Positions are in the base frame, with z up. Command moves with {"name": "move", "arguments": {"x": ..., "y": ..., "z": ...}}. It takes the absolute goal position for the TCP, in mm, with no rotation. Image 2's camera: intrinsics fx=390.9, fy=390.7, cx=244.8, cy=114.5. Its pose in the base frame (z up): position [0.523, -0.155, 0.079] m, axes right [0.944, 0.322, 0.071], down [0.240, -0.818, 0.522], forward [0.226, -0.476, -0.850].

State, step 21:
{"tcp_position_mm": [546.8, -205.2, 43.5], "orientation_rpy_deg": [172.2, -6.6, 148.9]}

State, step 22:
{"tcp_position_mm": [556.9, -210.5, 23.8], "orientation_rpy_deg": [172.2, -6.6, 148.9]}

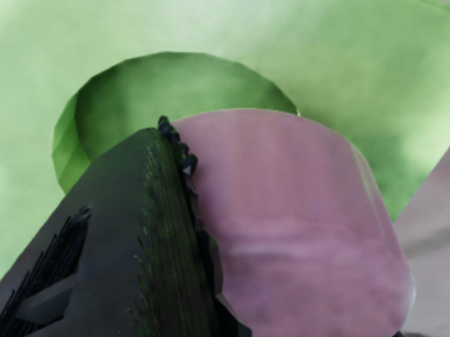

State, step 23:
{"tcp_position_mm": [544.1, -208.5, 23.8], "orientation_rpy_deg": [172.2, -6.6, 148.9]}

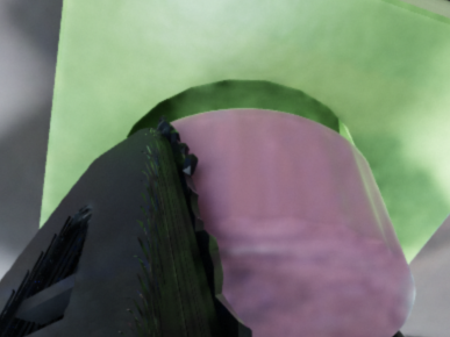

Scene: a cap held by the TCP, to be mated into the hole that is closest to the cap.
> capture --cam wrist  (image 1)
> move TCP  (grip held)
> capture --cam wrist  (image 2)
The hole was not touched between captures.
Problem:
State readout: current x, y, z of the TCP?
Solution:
[544.1, -208.5, 23.8]
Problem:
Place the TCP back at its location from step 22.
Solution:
{"name": "move", "arguments": {"x": 556.9, "y": -210.5, "z": 23.8}}
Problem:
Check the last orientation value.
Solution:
[172.2, -6.6, 148.9]
